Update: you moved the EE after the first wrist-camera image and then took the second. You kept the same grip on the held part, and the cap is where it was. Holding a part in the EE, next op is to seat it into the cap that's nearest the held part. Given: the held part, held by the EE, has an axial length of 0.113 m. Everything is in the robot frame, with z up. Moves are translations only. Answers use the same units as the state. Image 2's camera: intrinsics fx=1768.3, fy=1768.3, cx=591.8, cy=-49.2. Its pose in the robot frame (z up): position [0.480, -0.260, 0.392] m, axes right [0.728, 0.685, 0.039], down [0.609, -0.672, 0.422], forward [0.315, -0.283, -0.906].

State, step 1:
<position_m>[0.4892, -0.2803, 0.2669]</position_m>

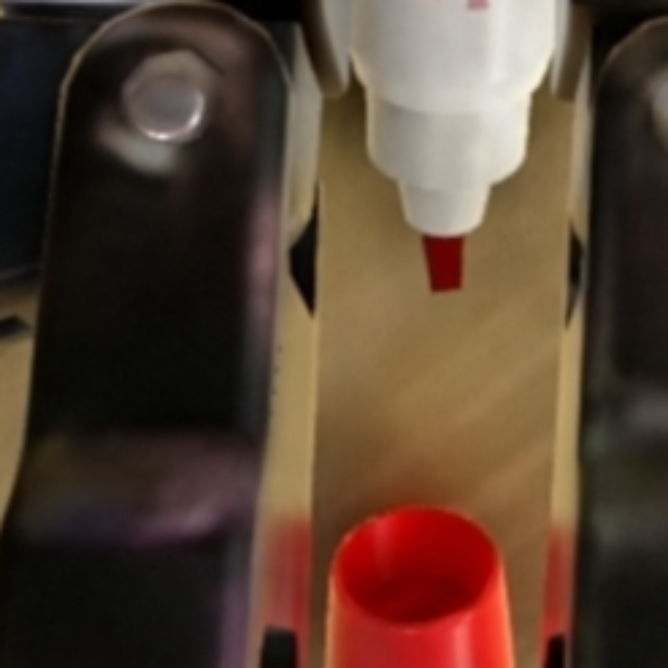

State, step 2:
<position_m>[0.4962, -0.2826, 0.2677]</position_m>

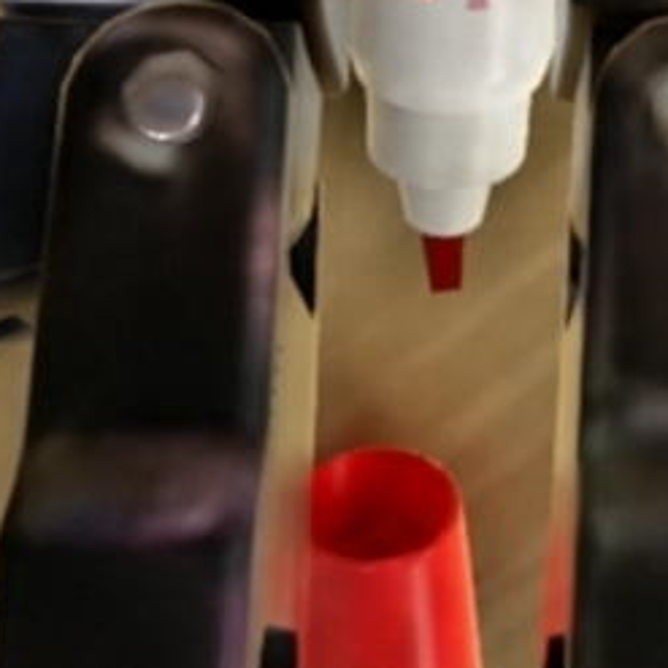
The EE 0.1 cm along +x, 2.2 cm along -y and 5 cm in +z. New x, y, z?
[0.4972, -0.3046, 0.3177]

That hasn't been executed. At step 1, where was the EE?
[0.4892, -0.2803, 0.2669]

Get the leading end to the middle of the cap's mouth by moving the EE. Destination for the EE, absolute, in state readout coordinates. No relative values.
[0.5074, -0.3047, 0.2680]
